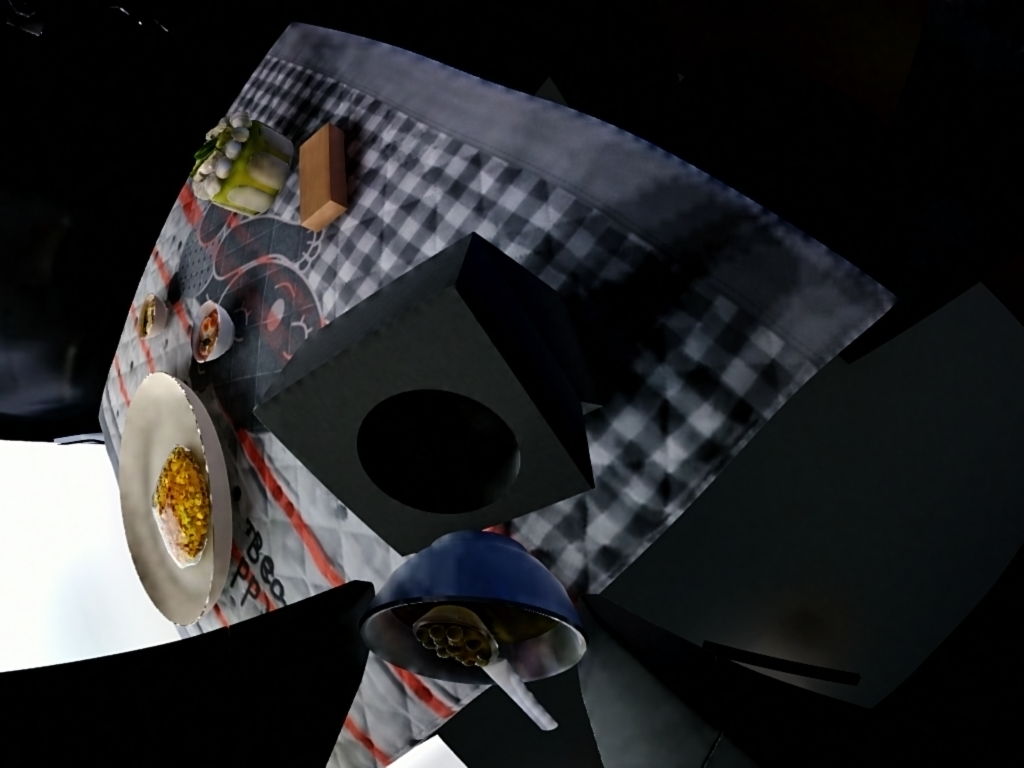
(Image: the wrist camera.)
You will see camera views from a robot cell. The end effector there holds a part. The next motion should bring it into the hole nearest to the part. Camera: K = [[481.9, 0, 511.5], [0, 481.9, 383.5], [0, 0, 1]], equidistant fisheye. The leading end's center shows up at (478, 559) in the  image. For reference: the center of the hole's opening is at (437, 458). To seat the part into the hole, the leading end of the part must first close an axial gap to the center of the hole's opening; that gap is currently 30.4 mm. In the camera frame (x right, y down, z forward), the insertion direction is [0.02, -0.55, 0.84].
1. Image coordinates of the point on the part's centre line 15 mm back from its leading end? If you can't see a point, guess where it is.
(474, 625)
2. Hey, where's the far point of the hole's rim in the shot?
(431, 512)
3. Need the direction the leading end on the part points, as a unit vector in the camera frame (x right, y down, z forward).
[0.02, -0.59, 0.80]
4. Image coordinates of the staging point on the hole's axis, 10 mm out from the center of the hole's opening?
(431, 486)
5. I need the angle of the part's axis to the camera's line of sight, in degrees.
58
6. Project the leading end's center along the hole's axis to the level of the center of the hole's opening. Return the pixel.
(487, 459)
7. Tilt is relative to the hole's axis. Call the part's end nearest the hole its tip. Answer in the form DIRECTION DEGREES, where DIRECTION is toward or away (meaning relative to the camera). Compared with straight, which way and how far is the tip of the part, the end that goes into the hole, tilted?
toward 3
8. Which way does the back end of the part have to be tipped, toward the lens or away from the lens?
Toward the lens
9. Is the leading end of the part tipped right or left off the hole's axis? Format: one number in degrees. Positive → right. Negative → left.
-1
